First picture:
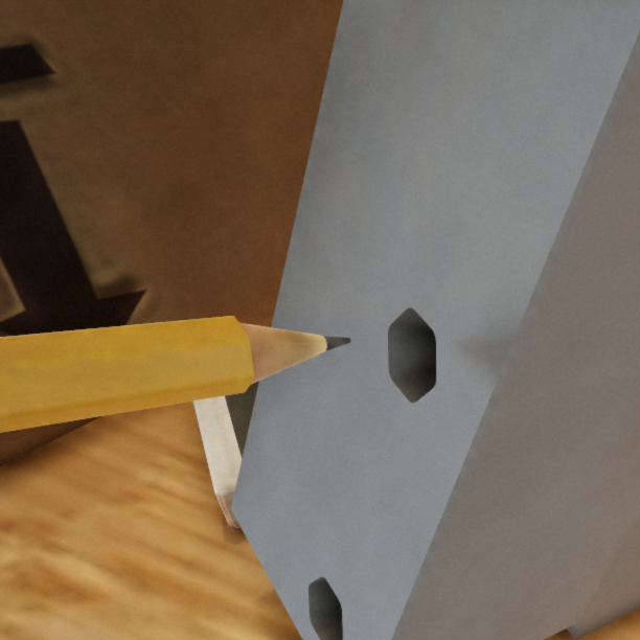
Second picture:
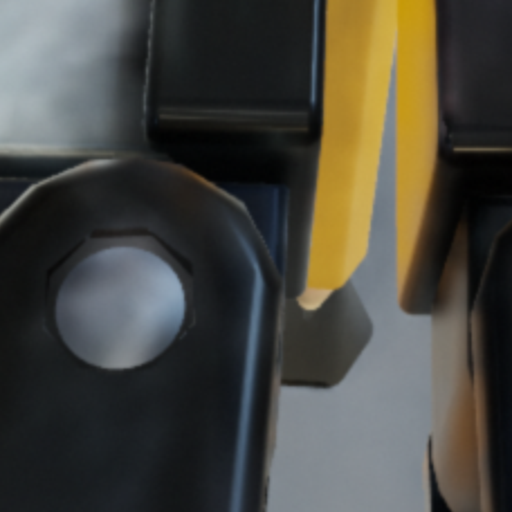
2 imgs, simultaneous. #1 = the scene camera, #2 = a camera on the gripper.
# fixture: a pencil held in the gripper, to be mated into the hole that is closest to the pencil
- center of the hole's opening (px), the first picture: (411, 355)
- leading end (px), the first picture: (350, 340)
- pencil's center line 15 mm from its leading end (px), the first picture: (203, 358)
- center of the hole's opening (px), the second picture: (305, 325)
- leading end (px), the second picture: (308, 318)
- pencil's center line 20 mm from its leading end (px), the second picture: (320, 192)
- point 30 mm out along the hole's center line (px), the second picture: (320, 165)
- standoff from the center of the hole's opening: 8.6 mm
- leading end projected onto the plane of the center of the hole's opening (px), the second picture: (304, 358)
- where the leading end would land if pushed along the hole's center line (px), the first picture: (416, 335)
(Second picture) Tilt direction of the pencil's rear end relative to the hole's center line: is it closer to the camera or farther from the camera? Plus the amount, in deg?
4.3° farther
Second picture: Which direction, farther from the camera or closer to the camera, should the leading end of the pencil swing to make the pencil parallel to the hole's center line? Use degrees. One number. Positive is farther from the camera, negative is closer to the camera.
4.3
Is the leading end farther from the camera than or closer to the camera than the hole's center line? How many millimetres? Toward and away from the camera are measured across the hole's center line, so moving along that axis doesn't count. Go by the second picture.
2.9 mm closer
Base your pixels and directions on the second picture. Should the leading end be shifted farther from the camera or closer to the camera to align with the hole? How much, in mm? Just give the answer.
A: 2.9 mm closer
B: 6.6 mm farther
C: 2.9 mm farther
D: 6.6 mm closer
C
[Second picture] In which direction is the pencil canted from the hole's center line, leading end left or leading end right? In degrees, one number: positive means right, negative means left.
0.0
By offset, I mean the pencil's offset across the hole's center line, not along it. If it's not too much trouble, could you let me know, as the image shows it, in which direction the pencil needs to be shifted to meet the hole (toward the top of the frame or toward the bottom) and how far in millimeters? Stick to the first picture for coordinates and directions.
Toward the bottom of the frame, 2.4 mm
